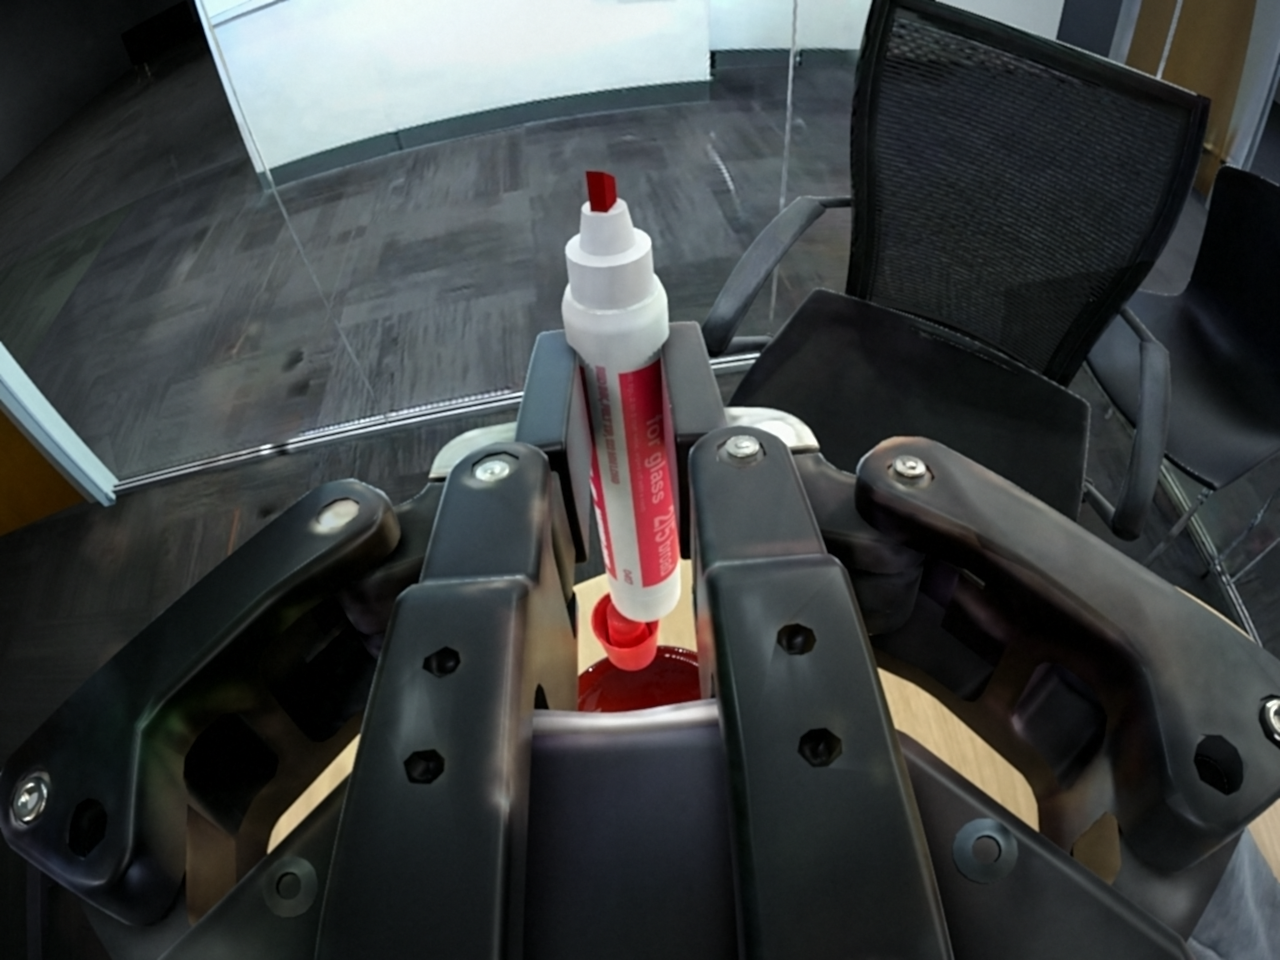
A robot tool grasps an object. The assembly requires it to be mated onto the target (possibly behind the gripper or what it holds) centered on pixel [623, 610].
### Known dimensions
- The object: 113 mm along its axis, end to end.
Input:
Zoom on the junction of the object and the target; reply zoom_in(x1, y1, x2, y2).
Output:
zoom_in(590, 510, 720, 640)
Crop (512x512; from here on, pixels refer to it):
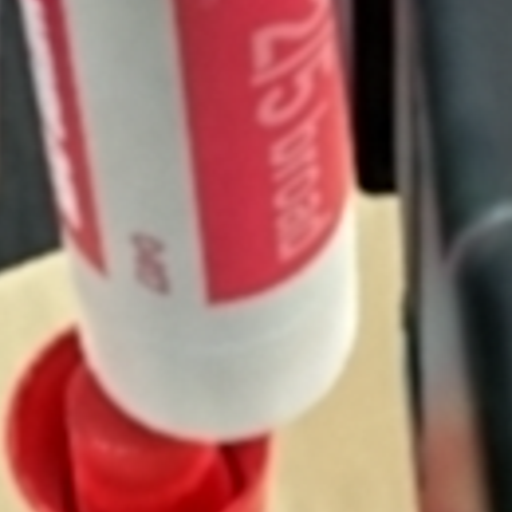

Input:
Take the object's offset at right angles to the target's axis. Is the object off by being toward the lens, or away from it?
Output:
Away from the lens, 3 mm.

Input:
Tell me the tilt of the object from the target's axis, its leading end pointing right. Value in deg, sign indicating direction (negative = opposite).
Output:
-1.1

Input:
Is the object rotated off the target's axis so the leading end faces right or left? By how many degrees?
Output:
1.1 degrees left

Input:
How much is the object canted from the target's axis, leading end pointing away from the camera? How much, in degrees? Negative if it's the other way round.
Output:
-4.0

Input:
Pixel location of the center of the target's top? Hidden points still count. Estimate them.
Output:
(131,395)

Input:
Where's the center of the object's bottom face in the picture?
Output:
(219,324)

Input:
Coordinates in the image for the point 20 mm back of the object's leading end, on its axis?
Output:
(200,157)

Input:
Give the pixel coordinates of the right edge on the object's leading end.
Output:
(353,301)

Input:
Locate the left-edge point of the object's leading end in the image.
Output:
(84,347)

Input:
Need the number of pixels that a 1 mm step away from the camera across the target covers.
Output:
13.4

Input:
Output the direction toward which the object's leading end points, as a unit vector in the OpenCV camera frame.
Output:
[0.06, 0.65, 0.76]

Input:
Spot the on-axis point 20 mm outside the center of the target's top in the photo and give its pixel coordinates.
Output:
(100,257)

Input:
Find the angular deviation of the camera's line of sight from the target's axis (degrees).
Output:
25.2

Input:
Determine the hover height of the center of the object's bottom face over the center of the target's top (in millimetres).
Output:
3

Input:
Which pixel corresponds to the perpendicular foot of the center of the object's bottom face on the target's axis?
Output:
(126,376)

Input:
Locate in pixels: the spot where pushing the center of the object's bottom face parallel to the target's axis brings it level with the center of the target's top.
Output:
(222,343)
